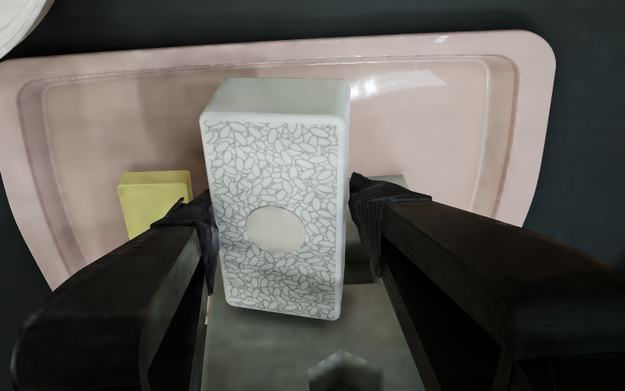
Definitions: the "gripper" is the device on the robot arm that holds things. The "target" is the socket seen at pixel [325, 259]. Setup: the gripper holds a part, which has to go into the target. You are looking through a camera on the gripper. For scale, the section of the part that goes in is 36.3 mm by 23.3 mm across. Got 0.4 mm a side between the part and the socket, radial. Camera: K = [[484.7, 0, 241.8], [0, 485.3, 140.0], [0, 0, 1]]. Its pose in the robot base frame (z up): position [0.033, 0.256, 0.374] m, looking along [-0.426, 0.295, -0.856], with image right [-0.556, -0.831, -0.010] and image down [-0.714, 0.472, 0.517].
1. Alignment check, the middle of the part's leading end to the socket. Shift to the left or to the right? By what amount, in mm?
13 mm right
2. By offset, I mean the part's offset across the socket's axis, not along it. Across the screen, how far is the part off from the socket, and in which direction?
13 mm to the left
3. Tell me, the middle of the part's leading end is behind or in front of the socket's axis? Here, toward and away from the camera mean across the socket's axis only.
In front
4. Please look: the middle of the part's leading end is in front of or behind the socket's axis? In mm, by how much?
16 mm in front
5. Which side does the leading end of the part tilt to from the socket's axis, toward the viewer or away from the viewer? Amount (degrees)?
0°
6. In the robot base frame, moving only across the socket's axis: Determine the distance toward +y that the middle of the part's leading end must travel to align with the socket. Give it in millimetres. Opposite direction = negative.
-13
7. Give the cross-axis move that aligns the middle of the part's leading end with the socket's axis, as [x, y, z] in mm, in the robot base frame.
[-6.9, -12.7, -14.4]
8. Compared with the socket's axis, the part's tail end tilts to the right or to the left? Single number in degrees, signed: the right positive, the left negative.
0
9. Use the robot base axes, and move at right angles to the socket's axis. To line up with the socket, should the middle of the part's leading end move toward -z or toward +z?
-z
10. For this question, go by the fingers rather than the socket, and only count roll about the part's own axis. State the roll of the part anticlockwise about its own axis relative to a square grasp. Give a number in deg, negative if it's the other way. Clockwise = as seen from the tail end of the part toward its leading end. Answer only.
-15
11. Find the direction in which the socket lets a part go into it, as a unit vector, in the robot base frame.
[-0.88, 0.48, 0.00]
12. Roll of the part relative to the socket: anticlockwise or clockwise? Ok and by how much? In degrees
13° clockwise
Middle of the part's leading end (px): (287, 287)
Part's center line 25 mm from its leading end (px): (283, 230)
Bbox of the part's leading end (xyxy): [227, 256, 343, 323]
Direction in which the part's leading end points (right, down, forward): [0.09, 0.85, 0.51]
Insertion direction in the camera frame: [0.09, 0.85, 0.51]
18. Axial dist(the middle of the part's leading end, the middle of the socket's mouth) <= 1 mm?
No
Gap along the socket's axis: 3 mm
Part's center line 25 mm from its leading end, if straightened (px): (284, 230)
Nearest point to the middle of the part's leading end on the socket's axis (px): (325, 253)
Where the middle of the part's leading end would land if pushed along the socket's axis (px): (287, 293)
